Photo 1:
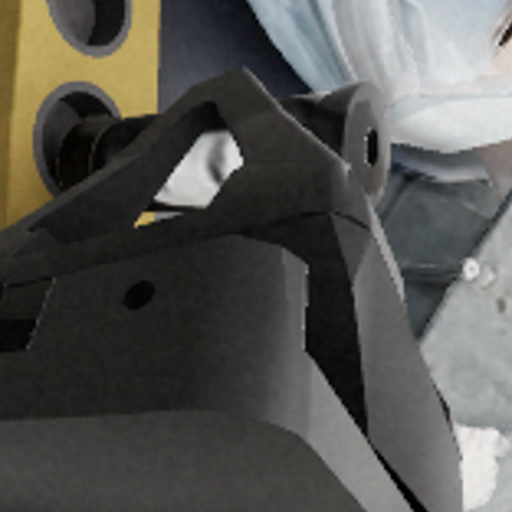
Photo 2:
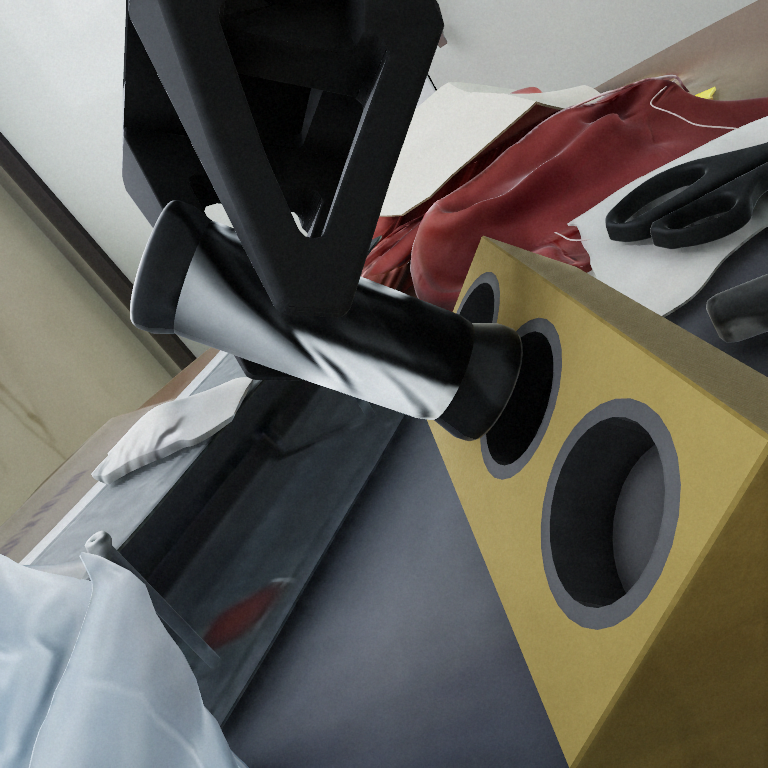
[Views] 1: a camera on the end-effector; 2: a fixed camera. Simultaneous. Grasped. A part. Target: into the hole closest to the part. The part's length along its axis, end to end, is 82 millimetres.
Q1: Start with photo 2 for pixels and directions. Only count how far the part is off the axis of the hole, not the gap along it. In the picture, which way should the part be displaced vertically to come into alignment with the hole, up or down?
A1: Down
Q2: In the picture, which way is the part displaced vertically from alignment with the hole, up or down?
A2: Up
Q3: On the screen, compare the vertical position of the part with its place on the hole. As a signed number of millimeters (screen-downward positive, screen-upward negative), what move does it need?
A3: +1 mm
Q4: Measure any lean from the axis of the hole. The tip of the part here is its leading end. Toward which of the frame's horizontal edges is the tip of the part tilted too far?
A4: Toward the bottom edge
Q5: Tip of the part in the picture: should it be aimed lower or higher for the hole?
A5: higher
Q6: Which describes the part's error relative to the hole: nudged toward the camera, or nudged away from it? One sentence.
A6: It's nudged away from the camera.
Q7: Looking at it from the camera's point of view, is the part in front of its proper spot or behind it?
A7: behind
